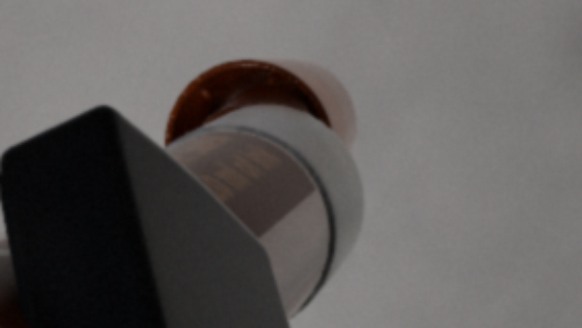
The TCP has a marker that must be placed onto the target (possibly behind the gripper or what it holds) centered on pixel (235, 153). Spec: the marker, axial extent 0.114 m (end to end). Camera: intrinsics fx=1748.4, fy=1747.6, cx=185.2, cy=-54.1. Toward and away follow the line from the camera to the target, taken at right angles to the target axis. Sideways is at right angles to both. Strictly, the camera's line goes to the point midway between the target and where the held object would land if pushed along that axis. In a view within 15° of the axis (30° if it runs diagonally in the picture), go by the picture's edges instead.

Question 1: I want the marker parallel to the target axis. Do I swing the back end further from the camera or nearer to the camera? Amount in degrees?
0 degrees
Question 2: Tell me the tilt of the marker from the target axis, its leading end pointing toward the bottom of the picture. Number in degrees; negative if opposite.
-1
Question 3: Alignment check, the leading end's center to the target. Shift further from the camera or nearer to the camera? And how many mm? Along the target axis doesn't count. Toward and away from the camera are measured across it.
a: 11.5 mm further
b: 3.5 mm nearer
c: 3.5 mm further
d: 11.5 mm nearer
c
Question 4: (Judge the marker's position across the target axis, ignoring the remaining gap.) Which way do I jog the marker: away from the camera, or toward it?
away
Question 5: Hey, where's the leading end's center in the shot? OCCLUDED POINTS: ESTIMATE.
[270, 199]
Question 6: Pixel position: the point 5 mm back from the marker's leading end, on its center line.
[259, 208]
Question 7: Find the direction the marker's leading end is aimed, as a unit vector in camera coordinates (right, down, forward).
[0.26, -0.03, 0.97]
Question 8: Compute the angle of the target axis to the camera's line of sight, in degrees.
16 degrees
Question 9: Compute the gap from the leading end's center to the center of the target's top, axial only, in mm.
10.0 mm
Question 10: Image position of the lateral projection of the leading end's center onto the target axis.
[210, 167]
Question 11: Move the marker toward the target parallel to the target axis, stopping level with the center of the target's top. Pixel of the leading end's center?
[292, 183]
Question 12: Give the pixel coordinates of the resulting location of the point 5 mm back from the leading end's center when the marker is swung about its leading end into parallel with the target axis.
[258, 207]
